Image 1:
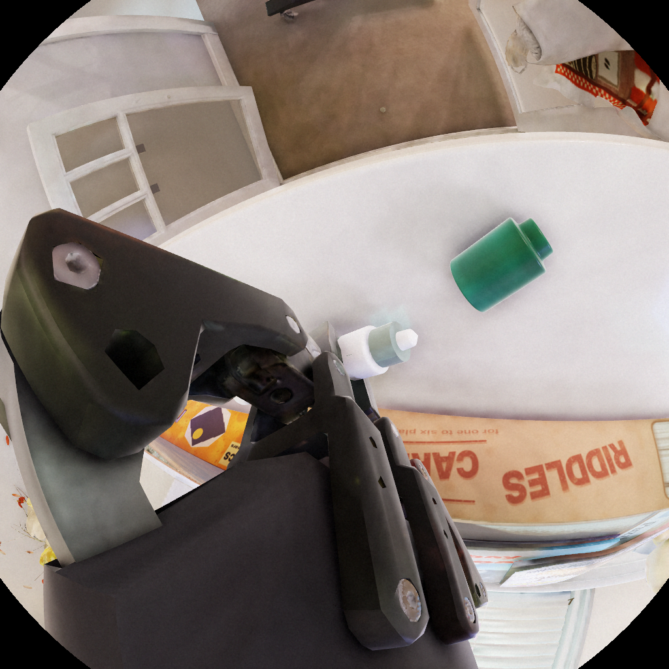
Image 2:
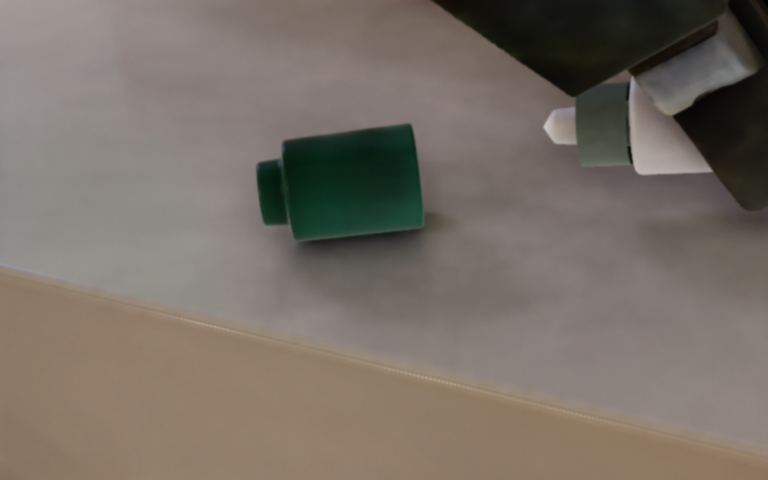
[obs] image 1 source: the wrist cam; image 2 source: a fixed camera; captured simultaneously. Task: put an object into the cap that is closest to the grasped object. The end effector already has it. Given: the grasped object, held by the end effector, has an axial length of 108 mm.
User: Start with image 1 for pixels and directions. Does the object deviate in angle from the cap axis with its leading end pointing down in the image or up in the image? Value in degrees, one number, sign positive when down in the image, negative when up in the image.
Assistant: +12
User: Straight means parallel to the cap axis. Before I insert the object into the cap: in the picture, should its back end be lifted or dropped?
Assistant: Dropped
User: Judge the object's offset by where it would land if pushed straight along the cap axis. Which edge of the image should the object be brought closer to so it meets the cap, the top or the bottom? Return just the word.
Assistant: top
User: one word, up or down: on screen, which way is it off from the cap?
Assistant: down
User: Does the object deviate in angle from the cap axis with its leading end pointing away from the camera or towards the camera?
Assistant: away
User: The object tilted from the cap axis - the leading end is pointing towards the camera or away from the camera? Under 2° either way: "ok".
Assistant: away
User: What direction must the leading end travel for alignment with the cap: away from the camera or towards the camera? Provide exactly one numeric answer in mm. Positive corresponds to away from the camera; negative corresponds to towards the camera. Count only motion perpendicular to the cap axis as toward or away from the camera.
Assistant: +3.4
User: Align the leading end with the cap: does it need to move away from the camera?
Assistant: yes
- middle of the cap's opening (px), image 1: (468, 285)
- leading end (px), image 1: (417, 335)
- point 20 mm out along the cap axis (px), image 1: (421, 317)
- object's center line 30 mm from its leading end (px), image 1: (348, 358)
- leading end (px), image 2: (543, 127)
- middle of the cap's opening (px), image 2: (417, 175)
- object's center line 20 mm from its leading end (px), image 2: (657, 122)
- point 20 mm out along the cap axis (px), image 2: (530, 161)
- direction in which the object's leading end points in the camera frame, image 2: [-0.97, 0.03, 0.24]
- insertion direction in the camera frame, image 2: [-0.99, 0.12, -0.01]
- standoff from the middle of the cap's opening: 22.9 mm
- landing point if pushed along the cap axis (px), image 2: (413, 142)
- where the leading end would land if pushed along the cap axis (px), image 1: (473, 301)
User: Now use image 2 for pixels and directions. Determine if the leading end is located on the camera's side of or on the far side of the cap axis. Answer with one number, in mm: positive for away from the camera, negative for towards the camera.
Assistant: -0.3
